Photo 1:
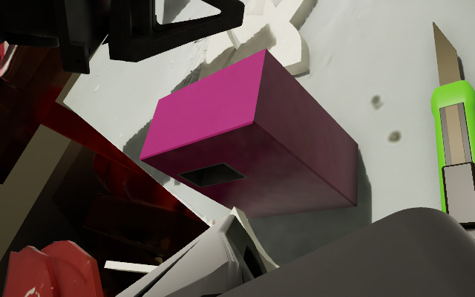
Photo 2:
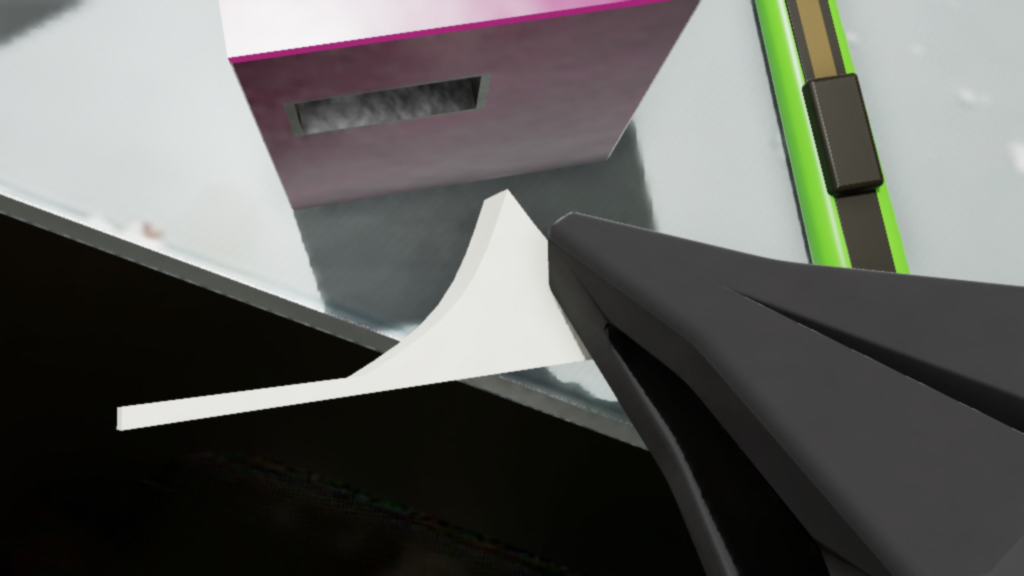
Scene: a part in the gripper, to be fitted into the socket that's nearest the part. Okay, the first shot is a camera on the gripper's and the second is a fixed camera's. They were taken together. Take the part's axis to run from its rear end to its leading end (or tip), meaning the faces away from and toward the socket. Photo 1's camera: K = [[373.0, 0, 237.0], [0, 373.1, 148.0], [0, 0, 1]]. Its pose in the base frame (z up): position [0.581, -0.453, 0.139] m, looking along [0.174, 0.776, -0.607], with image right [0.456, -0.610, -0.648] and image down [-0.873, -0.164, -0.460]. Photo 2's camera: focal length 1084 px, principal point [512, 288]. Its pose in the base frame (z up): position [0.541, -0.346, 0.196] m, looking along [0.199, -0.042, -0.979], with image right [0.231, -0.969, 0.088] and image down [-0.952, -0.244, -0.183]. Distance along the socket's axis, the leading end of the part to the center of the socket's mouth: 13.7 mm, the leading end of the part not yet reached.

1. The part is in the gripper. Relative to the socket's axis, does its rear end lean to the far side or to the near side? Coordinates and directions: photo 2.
far side

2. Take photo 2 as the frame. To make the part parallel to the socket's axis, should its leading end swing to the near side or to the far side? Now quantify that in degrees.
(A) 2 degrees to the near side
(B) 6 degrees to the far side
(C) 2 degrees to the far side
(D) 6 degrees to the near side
B

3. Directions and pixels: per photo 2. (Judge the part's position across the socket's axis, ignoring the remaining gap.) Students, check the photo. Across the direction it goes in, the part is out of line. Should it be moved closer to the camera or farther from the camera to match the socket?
Closer

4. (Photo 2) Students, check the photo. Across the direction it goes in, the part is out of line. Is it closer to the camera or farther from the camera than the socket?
Farther

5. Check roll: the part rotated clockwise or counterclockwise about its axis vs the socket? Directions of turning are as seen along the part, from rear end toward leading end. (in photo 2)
clockwise

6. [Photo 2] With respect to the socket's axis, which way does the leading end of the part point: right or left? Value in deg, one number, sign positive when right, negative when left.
3

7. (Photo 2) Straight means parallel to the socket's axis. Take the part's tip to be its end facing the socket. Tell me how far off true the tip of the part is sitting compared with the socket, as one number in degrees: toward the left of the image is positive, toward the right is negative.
-3°
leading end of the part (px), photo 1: [239, 209]
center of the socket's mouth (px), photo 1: [210, 176]
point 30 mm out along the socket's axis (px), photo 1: [195, 248]
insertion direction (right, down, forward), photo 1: [0.16, -0.86, 0.48]
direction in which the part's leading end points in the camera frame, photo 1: [0.12, -0.92, 0.38]
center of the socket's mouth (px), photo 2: [389, 106]
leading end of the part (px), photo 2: [496, 194]
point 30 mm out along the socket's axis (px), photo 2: [426, 310]
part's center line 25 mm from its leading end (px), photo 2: [519, 362]
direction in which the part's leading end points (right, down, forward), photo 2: [-0.14, -0.99, 0.05]
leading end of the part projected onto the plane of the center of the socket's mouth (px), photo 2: [479, 107]
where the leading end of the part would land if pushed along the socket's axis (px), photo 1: [244, 176]

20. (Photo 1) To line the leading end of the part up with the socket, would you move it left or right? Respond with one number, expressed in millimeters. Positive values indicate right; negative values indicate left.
-13.6

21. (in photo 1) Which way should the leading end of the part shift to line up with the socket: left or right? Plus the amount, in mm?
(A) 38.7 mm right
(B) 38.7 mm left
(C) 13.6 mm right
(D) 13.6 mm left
D
